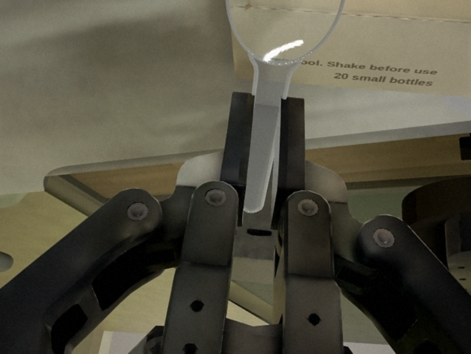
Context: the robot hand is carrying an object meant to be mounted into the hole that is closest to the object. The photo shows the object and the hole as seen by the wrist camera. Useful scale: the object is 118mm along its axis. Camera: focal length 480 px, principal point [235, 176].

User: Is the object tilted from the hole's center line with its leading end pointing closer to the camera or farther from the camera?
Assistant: Closer
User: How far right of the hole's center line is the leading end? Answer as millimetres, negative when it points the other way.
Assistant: -5.8
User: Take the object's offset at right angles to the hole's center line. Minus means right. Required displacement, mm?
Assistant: -5.8 mm
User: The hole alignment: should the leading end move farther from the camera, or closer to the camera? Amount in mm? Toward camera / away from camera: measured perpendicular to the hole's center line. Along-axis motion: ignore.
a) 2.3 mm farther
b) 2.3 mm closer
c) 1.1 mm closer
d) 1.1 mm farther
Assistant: b
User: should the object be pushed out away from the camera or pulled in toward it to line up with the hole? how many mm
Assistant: pulled in toward the camera, 2.3 mm
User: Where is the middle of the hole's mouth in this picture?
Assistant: [259, 232]
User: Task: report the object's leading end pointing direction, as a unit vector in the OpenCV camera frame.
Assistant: [-0.07, 0.59, 0.80]
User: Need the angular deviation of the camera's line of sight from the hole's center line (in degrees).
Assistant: 19
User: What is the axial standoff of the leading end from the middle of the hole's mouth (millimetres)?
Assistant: 17.5
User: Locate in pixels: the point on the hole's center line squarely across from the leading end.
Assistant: [262, 219]
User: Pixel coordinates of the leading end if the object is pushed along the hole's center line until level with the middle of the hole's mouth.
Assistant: [247, 225]
